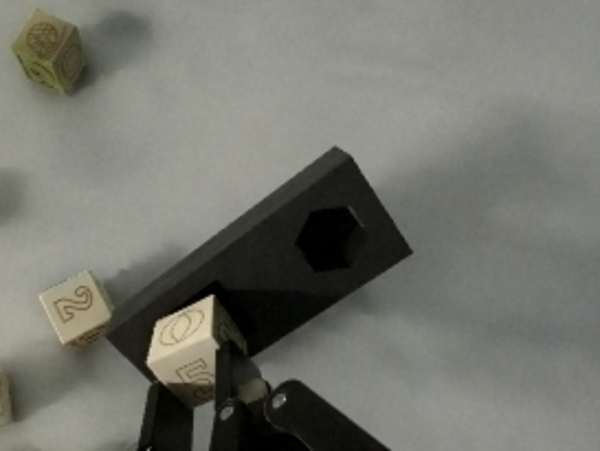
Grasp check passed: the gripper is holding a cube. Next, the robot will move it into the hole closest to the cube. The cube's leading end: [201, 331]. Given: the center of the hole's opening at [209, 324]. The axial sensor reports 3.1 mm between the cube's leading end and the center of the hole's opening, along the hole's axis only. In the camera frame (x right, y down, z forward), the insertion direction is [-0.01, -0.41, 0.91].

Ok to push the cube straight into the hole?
Not yet. Tilt the cube's tail end 2.7° right and 5.1° towards the camera, pivoting on its leading end. Roll it 7.7° counterclockwise, as seen from its tail end. Move the cube 3.5 mm right and 2.1 mm towards the camera. Then push it straight in.
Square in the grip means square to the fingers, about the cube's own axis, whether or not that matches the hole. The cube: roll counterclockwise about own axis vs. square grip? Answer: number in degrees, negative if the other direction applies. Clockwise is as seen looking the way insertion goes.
-7.1
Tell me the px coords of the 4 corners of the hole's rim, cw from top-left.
[159, 319], [216, 278], [259, 329], [202, 366]
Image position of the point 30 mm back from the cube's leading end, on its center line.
[197, 375]
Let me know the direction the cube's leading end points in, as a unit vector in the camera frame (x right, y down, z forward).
[0.04, -0.49, 0.87]
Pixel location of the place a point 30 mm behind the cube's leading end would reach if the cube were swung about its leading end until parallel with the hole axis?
[201, 370]
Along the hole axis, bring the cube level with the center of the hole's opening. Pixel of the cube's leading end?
[201, 328]
